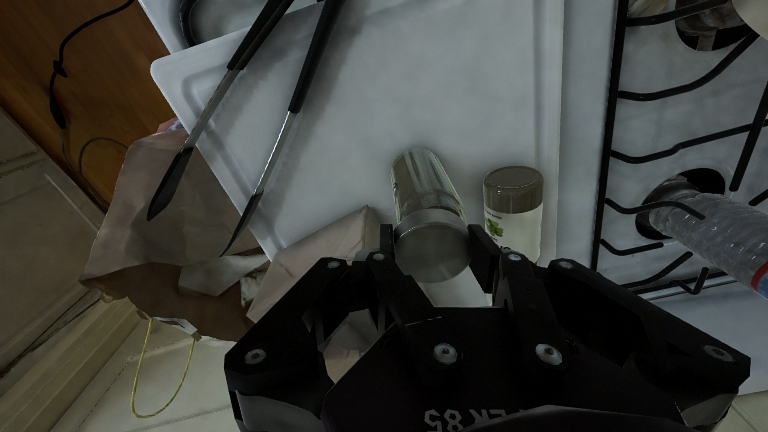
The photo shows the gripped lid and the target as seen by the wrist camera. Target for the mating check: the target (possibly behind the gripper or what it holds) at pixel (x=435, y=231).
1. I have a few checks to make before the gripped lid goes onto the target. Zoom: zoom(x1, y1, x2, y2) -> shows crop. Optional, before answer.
zoom(360, 150, 490, 280)
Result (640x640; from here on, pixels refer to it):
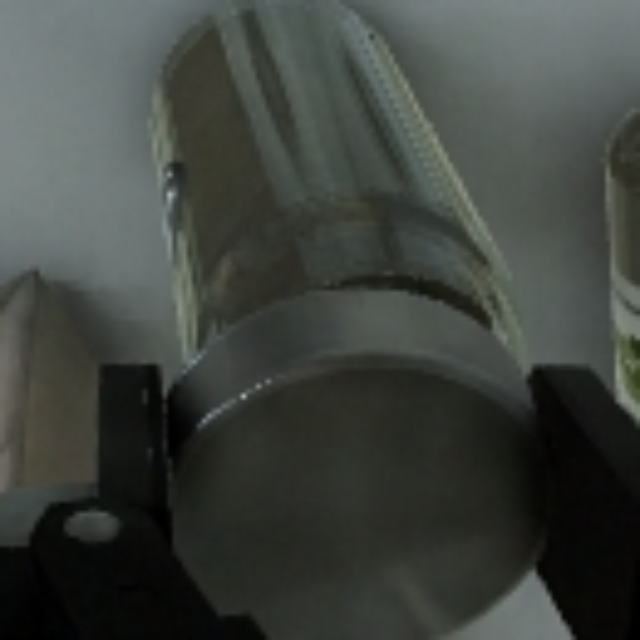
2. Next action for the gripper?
Shift the gripped lid 4.9 mm right. Then push it straight on.
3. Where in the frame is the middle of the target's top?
(371,402)
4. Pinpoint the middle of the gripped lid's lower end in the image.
(341,448)
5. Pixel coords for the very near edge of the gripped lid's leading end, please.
(292,295)
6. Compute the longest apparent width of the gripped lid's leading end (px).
386
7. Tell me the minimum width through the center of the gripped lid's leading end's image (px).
298
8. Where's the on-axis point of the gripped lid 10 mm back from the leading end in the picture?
(354,503)
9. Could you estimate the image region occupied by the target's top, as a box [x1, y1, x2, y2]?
[210, 261, 531, 526]
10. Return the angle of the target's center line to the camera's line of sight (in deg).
37
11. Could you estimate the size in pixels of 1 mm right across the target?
8.4
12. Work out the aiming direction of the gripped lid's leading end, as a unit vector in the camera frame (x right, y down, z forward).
[-0.02, -0.55, 0.84]
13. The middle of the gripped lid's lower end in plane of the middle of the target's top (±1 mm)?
No
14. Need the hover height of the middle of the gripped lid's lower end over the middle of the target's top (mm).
7.2
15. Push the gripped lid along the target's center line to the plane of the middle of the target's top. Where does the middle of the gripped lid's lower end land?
(331,412)
